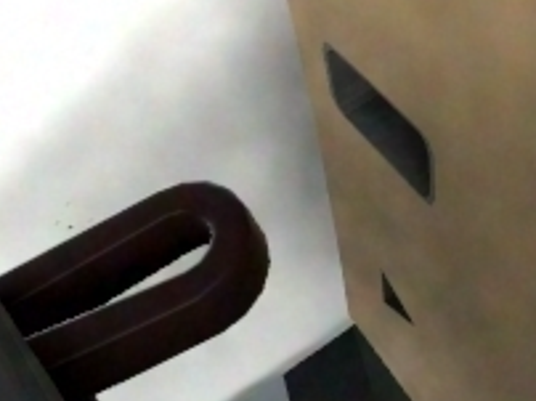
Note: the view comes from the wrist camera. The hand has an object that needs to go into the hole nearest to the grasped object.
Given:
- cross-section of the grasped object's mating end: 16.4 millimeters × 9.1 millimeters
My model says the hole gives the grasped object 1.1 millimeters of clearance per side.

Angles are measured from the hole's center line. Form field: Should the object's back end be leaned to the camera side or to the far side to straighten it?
The back end should be leaned 14° to the camera side.
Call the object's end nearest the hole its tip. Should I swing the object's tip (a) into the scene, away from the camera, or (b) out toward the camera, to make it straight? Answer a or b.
a
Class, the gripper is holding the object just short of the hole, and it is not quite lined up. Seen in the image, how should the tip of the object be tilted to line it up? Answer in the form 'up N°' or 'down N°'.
up 3°
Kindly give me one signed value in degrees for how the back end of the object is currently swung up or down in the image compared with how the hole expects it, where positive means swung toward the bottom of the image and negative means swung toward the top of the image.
-3°
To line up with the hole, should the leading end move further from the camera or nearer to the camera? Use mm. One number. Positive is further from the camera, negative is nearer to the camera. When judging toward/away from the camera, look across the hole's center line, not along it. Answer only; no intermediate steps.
+4.1
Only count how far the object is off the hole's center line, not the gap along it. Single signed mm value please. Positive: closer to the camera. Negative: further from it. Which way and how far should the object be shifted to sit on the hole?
-4.1
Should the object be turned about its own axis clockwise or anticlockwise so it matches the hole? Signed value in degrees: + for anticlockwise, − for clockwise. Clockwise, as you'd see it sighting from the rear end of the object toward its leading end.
-7
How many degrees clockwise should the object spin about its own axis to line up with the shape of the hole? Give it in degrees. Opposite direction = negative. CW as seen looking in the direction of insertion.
+7
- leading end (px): [257, 223]
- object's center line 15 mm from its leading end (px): [133, 288]
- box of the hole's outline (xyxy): [324, 42, 430, 205]
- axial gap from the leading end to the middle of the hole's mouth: 18.6 mm
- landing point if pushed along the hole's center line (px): [399, 132]
